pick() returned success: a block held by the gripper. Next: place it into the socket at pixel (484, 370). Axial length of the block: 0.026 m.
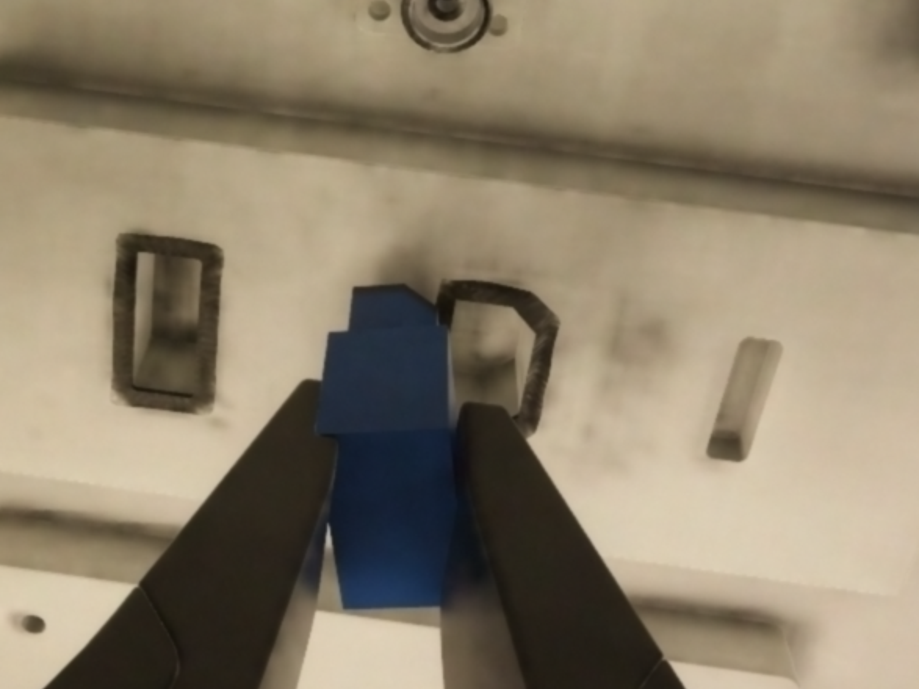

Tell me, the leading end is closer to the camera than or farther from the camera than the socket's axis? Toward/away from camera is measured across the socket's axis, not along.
closer
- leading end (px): (401, 351)
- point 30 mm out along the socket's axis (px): (491, 569)
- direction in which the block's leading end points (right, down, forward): [0.08, -0.45, 0.89]
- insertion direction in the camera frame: [0.09, -0.45, 0.89]
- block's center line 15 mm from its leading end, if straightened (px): (395, 441)
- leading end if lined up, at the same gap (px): (485, 389)
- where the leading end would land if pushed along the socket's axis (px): (402, 333)
